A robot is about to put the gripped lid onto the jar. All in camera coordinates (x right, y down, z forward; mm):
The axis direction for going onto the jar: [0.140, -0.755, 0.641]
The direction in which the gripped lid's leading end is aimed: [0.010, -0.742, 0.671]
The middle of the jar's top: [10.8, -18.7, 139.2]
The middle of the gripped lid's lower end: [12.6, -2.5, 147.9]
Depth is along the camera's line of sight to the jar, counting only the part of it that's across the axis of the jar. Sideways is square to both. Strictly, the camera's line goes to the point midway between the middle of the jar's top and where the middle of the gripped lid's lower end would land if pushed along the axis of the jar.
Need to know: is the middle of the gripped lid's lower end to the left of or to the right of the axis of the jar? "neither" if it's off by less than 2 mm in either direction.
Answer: right
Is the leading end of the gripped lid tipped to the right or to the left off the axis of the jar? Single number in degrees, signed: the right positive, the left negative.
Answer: -7.4
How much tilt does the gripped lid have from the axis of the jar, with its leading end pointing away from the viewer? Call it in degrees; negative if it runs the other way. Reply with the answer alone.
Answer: +2.0
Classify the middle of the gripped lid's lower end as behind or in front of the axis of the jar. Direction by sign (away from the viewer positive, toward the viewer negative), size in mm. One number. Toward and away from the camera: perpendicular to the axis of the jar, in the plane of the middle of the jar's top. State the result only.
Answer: +17.0
